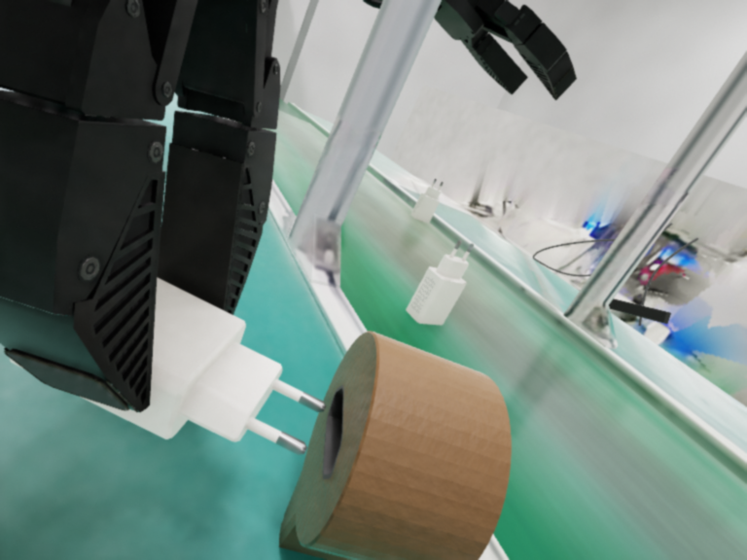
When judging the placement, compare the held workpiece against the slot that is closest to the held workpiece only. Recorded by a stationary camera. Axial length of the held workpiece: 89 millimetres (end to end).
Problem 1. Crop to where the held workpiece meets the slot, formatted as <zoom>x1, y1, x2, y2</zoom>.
<zoom>60, 220, 400, 560</zoom>
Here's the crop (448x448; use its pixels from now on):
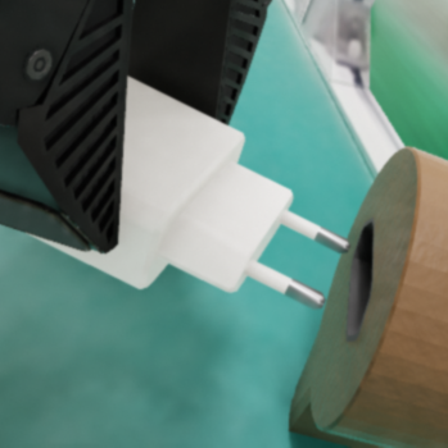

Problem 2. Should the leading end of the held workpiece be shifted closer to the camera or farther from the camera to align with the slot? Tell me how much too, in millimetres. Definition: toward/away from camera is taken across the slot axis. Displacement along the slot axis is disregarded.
2.5 mm closer

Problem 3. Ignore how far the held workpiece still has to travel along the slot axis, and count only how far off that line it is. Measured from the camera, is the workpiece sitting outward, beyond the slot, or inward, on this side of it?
Outward

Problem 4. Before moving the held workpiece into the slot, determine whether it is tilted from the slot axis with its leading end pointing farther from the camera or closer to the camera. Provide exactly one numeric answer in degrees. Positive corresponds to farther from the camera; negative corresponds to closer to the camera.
-10

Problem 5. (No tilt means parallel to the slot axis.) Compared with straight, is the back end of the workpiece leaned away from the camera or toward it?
Away from the camera

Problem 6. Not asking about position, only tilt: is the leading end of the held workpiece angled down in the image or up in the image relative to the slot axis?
down

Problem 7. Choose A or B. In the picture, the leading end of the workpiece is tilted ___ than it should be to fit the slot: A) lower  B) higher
A

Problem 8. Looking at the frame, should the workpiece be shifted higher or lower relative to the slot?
Higher

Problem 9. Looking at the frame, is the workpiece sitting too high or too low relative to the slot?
Too low

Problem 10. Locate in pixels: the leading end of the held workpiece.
[337, 275]

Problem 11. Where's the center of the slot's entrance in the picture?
[360, 274]

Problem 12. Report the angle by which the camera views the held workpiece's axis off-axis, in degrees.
88

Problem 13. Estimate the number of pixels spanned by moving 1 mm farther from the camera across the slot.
1.0

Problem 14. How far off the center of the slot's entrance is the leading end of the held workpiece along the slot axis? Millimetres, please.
4.9 mm

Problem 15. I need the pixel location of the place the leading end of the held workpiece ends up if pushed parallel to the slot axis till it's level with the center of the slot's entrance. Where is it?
[356, 281]

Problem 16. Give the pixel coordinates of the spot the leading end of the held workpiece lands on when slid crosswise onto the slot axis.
[341, 268]
